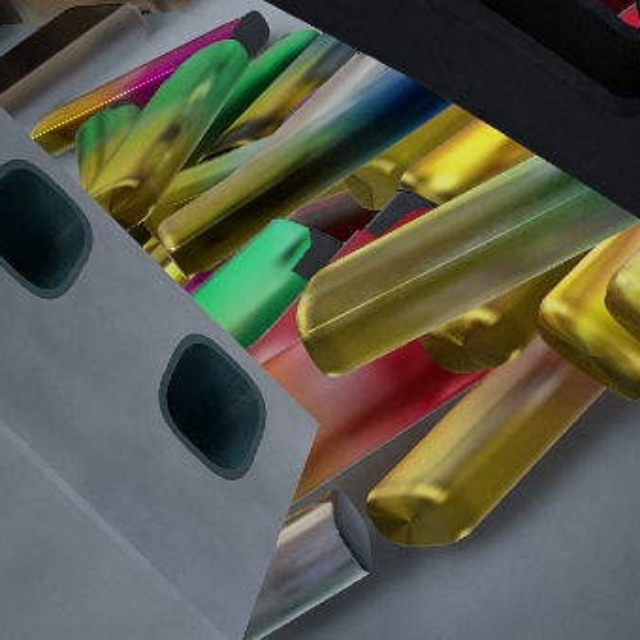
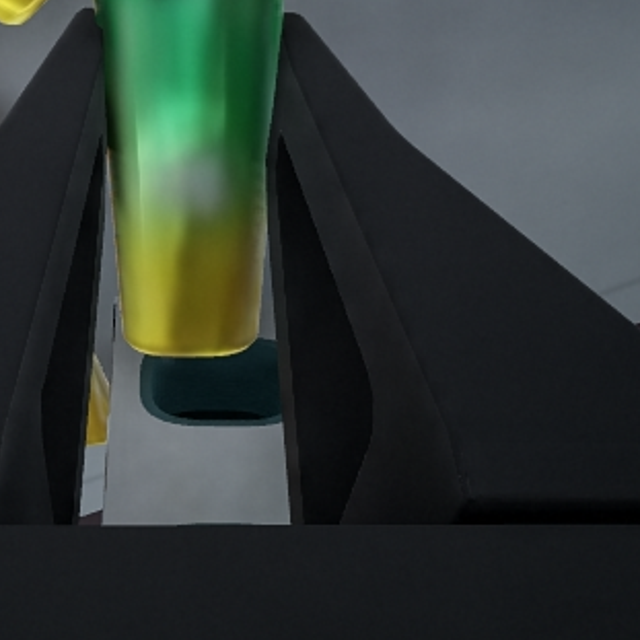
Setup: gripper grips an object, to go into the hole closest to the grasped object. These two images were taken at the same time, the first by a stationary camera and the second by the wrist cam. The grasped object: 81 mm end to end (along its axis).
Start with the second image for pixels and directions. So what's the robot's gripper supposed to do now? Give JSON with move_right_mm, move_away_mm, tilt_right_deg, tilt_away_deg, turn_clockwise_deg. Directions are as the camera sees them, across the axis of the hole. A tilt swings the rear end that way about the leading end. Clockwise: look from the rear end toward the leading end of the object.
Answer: {"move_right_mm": 5.9, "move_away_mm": -2.0, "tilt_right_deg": 2, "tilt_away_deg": -12, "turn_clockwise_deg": 0}
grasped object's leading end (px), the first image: (317,329)
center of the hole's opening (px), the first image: (214,404)
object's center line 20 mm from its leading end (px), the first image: (454,257)
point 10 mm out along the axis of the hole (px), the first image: (270,357)
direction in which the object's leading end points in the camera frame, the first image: [-0.85, 0.44, 0.27]
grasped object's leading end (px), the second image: (190,333)
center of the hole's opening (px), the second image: (223,380)
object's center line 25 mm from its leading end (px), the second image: (190,229)
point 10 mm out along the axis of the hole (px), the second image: (226,359)
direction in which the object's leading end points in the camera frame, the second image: [-0.01, 0.66, 0.75]
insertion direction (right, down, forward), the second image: [-0.03, 0.48, 0.88]
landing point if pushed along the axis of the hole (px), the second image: (189,367)
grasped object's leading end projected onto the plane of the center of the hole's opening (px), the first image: (235,398)
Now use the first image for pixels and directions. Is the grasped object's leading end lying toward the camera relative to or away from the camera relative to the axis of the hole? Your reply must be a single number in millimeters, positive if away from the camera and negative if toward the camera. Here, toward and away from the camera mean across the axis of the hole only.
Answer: 6
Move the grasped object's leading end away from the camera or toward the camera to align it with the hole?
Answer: toward
